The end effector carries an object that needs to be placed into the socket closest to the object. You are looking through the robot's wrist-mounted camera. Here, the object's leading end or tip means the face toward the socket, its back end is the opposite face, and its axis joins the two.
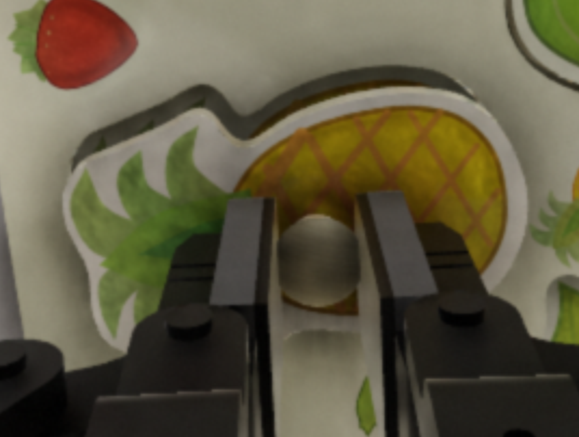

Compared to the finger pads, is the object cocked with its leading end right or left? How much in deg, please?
0°
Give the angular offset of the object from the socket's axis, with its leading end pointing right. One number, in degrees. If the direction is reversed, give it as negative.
3
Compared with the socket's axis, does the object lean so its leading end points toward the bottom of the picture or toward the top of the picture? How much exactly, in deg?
Up, 11°
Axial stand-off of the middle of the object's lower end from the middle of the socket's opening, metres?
Can't tell exactly from nearly end-on: about 0.000 to 0.012 m. A side view would settle it.
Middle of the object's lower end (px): (299, 214)
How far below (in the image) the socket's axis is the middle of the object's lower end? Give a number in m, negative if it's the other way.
0.000
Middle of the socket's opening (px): (294, 202)
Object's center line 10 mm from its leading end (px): (300, 241)
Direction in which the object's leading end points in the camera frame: [-0.01, -0.17, 0.99]
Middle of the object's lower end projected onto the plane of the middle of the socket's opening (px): (294, 203)
